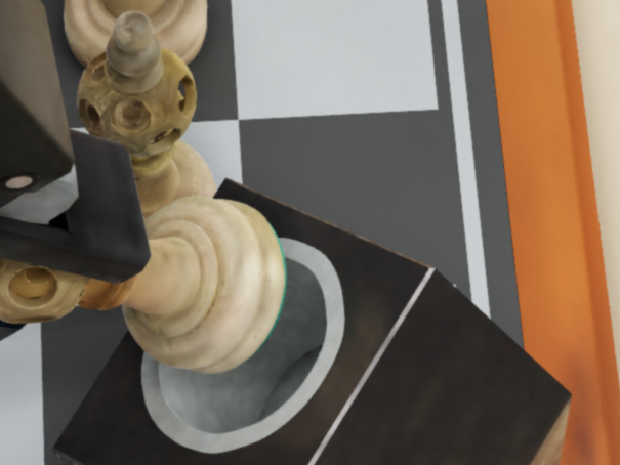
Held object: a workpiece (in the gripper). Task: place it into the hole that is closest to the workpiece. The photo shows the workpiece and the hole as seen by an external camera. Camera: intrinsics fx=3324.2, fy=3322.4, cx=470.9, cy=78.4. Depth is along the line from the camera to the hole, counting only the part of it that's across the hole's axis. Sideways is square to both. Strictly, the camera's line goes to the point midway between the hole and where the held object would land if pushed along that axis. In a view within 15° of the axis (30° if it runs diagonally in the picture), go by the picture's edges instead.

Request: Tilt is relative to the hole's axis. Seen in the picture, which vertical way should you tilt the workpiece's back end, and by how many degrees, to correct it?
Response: Up, 19°
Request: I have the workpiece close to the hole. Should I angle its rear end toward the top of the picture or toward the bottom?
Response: Top
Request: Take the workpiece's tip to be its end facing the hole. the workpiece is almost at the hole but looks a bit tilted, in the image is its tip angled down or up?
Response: its tip is angled up.
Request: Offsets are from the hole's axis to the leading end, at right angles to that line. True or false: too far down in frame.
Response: False
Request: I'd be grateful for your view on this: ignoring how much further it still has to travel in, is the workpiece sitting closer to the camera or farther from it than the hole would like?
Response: farther
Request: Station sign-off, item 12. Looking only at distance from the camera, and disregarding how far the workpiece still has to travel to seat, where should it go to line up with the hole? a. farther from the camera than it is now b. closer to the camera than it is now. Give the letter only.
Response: b
